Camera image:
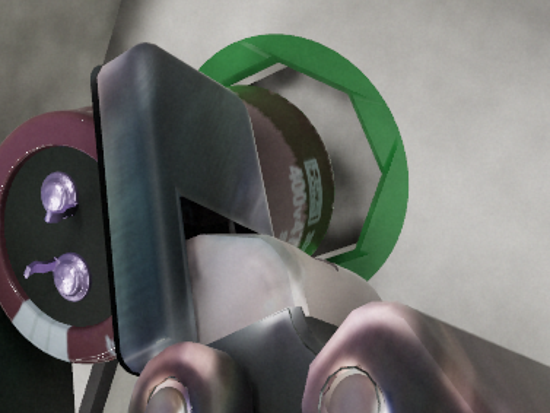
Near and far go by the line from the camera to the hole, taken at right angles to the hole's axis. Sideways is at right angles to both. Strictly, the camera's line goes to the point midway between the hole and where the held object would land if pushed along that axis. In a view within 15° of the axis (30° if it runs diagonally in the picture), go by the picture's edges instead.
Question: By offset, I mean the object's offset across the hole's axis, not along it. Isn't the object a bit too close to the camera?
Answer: No
